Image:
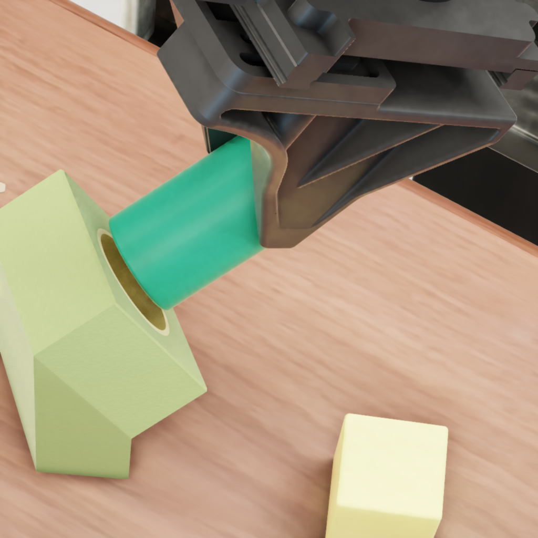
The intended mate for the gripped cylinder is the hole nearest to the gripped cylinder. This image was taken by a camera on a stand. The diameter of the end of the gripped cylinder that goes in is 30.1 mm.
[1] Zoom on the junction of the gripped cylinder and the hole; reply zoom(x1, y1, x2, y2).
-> zoom(70, 150, 290, 370)
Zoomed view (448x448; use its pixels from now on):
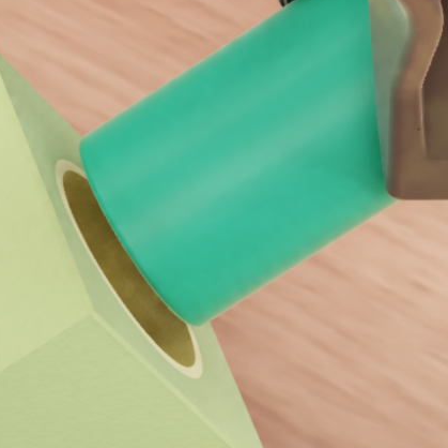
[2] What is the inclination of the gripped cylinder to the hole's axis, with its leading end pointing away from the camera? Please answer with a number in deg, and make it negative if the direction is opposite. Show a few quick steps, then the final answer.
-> If it were straight, the gripped cylinder would be seen about 78° from end-on
It's seen about 80° from end-on
Its rear end leans 80 - 78 = 2° farther from the camera, so its leading end points closer to the camera
Answer: -2
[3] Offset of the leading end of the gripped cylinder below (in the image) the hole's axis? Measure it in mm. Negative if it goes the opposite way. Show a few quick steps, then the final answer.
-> Leading end at (137, 234), hole at (129, 268)
Gap along the axis ≈ 3.0 mm
Pushed straight in, it lands at (119, 246)
Its miss has a component of 24.3 px up in the image
Scale that way ≈ 7.53 px/mm
Offset = 24.3 / 7.53 = 3.2 mm
Answer: -3.2
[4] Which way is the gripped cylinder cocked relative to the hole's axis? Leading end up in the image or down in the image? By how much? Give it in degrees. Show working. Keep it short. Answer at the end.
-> Leading end at (137, 234)
30 mm back along its center line: (327, 116)
If it were straight, that would be at (325, 113)
The difference has a component of 3.6 px down in the image
At about 7.58 px/mm, that's 3.6 / 7.58 = 0.5 mm
Its rear end leans asin(0.5 / 30) = 1° that way, so its leading end points up in the image
Answer: Up, 1°
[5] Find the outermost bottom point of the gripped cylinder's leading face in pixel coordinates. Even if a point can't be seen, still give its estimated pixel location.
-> (197, 329)
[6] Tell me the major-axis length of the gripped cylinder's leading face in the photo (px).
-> 223 px
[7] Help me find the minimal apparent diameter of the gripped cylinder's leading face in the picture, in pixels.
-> 40 px
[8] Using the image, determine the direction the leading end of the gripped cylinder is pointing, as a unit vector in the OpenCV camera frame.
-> [-0.85, 0.52, 0.12]
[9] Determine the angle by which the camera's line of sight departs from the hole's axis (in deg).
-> 78°
